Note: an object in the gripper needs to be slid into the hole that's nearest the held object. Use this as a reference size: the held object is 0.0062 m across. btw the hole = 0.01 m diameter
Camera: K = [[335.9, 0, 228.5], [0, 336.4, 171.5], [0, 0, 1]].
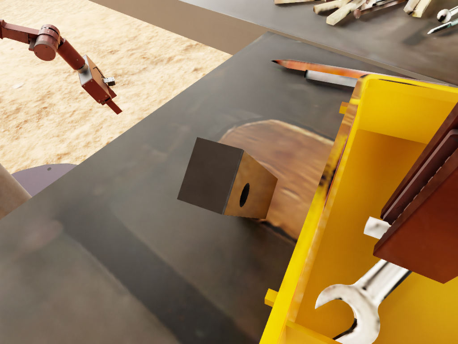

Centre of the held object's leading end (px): [365, 224]
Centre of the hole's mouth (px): [244, 195]
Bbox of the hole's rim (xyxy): [239, 182, 249, 207]
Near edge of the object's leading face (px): [367, 225]
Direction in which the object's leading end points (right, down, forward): [-0.91, -0.31, 0.28]

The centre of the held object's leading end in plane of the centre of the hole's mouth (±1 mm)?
No
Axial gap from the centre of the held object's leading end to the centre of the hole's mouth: 45.0 mm
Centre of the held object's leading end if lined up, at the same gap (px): [362, 232]

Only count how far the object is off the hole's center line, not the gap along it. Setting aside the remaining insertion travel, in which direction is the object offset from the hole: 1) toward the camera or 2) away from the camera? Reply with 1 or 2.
1

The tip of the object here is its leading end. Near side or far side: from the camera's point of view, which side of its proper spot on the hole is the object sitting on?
Near side
